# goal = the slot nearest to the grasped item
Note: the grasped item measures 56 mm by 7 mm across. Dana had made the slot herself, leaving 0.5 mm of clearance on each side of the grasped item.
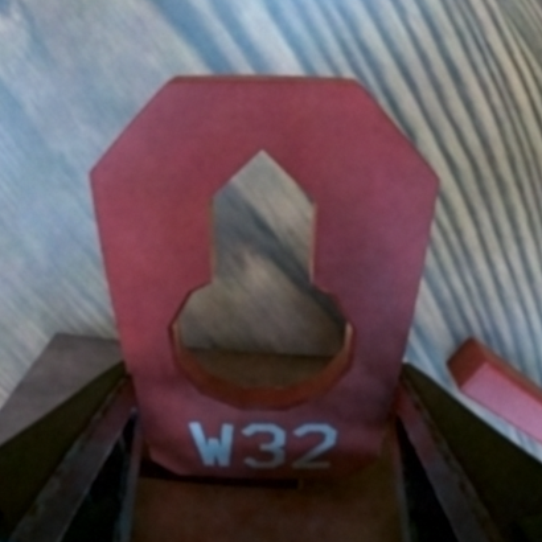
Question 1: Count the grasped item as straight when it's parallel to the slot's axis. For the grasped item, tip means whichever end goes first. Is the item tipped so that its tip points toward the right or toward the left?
Its tip points toward the right.
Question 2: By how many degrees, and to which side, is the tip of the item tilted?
4° to the right
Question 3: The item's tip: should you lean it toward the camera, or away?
toward
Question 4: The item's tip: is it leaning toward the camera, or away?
away
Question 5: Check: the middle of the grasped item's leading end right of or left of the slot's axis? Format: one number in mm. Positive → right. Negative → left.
+18.3
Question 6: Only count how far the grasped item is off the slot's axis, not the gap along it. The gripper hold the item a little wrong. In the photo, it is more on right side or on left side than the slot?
Right side
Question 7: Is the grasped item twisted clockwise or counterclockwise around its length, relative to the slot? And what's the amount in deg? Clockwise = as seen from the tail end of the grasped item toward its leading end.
Clockwise, 1 deg
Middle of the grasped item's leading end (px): (264, 467)
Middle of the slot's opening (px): (194, 472)
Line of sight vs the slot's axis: 42 deg
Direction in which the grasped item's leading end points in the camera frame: [-0.03, 0.87, 0.49]
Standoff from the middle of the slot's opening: 3.6 mm
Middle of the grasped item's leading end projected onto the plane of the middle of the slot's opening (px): (263, 476)
